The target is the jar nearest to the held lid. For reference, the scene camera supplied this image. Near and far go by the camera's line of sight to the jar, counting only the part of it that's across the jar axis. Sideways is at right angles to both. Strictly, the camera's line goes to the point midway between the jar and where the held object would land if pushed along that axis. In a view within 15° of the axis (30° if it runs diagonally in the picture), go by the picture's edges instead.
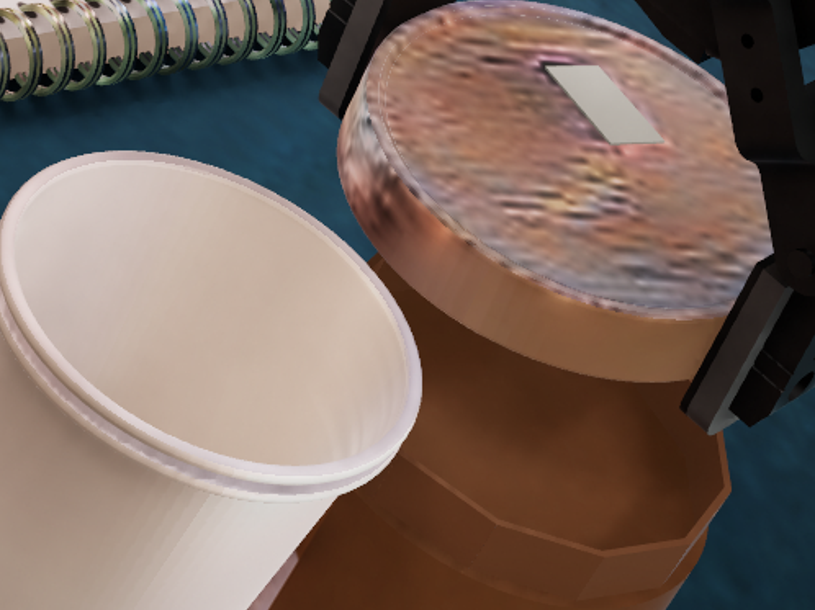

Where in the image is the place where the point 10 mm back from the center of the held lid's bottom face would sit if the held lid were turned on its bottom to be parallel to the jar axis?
(587, 174)
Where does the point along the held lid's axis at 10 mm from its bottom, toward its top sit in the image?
(582, 173)
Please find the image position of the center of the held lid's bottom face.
(561, 216)
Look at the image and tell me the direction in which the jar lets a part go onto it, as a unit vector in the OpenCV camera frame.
[-0.42, 0.70, 0.58]
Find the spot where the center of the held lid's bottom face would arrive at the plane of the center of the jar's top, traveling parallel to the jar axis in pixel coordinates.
(518, 286)
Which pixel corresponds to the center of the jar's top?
(535, 391)
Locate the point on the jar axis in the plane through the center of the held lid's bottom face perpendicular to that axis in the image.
(580, 320)
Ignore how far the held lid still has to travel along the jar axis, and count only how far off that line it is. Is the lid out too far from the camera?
Yes
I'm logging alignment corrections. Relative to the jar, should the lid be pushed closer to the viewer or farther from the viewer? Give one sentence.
It should be pushed closer to the viewer.
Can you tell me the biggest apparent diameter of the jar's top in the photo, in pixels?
435 px
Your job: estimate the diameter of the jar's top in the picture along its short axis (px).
252 px
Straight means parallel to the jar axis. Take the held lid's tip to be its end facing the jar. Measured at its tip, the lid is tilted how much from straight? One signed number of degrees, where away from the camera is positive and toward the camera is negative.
+3°
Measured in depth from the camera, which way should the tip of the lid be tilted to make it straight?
Toward the camera
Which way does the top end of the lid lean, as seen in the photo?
Left
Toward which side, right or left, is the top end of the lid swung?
left
